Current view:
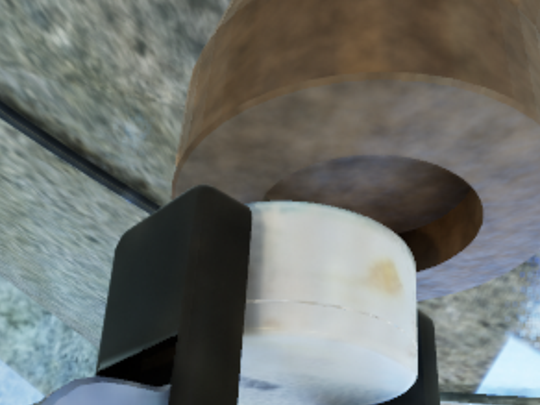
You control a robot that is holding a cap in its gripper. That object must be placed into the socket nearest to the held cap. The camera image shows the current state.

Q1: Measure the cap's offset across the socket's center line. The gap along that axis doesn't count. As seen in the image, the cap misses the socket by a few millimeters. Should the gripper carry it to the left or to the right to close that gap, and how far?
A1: To the right, 13.4 mm

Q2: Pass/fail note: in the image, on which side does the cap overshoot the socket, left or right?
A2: Left

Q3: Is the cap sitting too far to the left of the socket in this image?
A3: Yes

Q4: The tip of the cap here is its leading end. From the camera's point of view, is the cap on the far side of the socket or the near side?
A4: The near side
